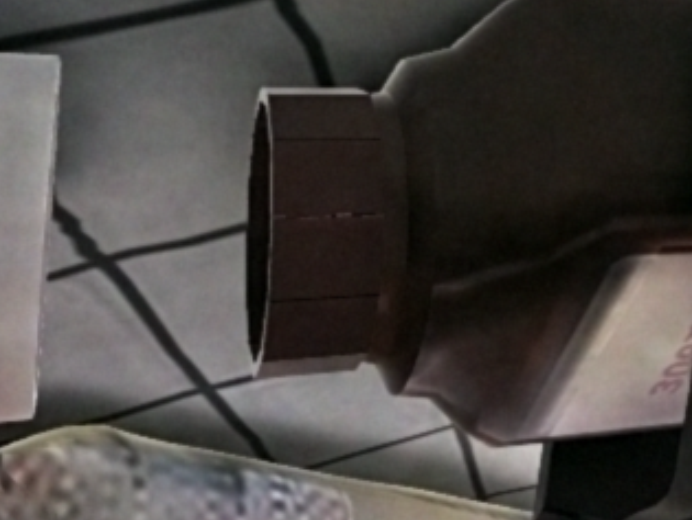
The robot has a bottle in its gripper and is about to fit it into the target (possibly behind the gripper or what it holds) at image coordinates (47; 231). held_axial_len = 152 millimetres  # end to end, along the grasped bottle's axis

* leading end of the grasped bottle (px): (256, 228)
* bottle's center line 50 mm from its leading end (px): (662, 217)
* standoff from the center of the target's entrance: 0.0206 m
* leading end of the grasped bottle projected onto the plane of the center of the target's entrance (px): (46, 234)
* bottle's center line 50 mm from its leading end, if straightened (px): (652, 217)

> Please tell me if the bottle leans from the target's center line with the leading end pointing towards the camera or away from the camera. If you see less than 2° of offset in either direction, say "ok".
away

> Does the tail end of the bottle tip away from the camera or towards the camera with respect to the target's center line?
towards
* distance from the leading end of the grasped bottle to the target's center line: 0.0037 m
